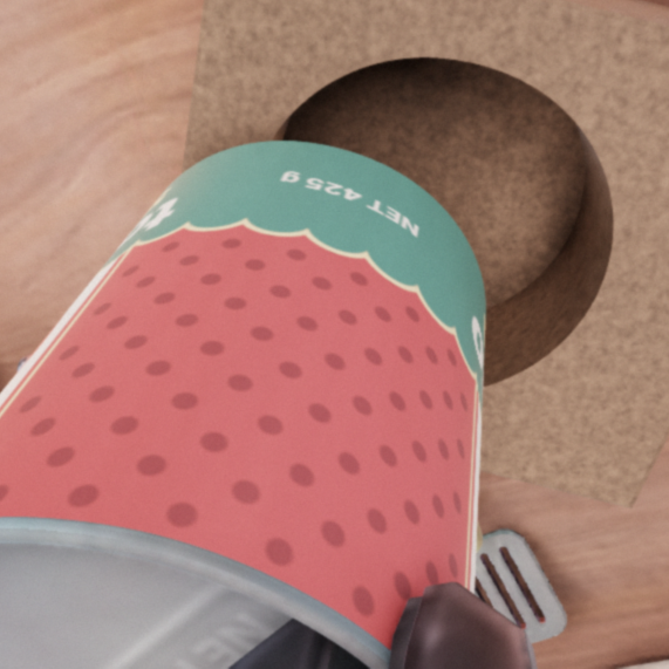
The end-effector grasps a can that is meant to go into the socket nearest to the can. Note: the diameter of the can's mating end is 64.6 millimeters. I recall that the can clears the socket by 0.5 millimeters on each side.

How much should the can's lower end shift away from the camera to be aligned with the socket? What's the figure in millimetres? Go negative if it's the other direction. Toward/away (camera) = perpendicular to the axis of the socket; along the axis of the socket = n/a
-14.2

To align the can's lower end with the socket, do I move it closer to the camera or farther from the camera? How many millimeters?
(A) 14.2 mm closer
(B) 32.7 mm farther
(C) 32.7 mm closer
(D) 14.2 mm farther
A

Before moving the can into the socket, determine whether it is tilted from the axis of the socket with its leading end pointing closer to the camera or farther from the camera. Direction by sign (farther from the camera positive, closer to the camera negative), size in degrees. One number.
-7

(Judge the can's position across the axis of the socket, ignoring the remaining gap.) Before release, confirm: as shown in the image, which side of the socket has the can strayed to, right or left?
Left

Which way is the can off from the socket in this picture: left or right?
left

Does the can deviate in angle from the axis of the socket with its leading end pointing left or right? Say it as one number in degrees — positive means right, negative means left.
2

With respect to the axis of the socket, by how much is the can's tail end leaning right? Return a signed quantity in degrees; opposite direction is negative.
-2
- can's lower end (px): (307, 303)
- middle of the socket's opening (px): (424, 241)
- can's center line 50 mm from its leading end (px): (228, 511)
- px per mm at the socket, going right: 5.5
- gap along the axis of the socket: 5.6 mm
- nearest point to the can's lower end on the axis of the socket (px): (424, 253)
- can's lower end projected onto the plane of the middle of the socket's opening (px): (311, 289)
